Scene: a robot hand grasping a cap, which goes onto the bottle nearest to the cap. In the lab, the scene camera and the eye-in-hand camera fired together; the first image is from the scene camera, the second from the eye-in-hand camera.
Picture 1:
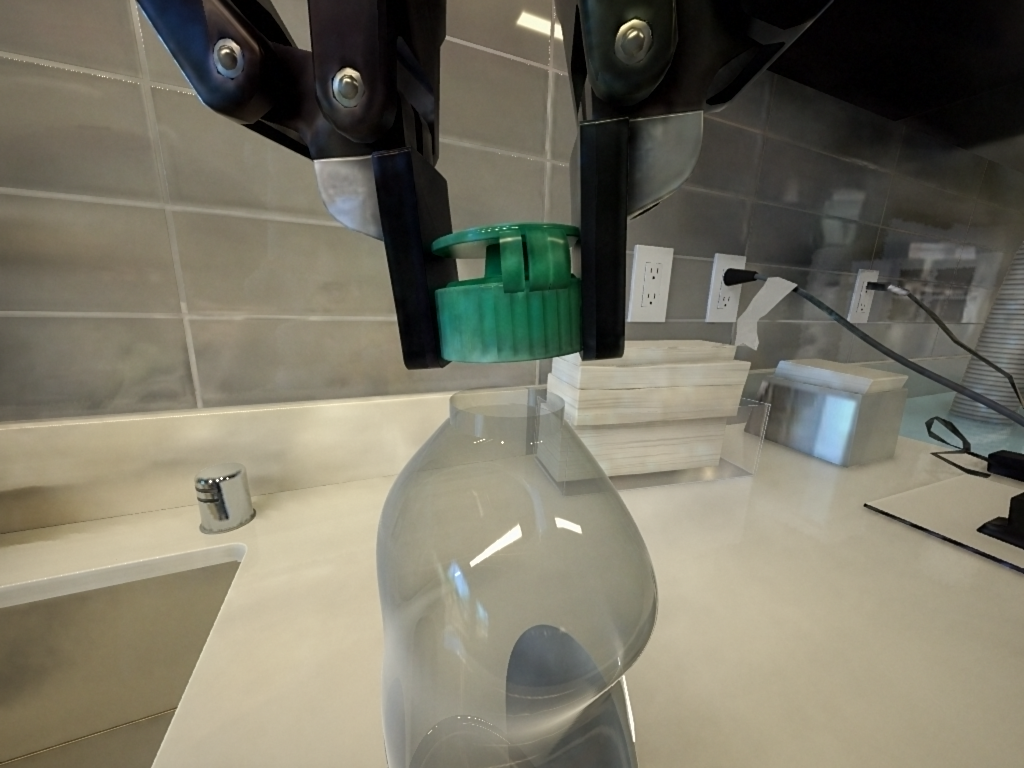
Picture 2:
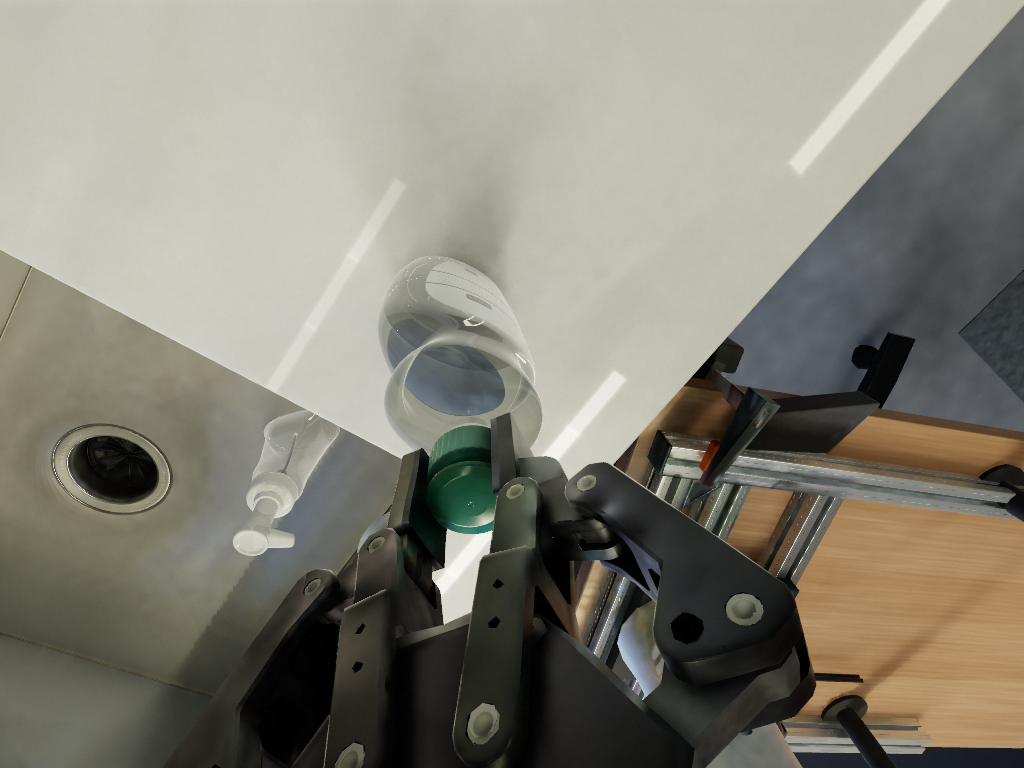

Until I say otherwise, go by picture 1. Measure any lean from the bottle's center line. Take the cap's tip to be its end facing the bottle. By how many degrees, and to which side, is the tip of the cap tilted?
6° to the right

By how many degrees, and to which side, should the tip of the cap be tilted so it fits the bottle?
6° to the left

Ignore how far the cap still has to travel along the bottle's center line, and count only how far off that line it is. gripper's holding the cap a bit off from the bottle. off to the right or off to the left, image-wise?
to the right

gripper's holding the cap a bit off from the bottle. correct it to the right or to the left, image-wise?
to the left

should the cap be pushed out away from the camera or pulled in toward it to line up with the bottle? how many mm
pulled in toward the camera, 1.5 mm

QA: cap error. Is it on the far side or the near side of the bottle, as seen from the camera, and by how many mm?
Far side, 1.5 mm

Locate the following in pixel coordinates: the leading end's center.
(515, 349)

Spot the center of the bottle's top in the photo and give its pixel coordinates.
(506, 419)

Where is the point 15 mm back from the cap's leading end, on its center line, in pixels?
(510, 271)

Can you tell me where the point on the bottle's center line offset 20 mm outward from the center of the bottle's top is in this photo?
(509, 320)

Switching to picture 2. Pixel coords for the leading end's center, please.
(472, 461)

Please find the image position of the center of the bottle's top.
(469, 444)

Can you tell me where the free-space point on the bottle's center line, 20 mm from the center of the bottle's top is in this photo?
(472, 475)

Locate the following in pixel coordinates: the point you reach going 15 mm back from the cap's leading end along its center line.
(472, 489)

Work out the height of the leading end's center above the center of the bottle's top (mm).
14.3

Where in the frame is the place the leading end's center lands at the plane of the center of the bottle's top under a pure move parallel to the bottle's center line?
(470, 439)

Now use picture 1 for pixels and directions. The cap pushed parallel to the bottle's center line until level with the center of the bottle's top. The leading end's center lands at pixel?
(513, 416)
